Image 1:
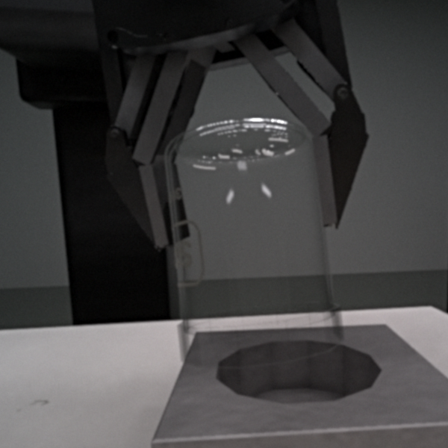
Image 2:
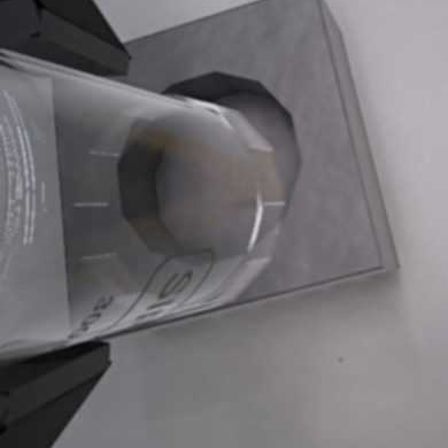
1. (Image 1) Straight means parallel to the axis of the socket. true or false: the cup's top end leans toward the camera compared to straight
false

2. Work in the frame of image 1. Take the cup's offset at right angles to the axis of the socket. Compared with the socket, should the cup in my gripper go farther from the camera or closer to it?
It should go closer to the camera.

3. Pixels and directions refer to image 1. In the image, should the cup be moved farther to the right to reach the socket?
Yes

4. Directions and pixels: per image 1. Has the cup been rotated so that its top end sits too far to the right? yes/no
no
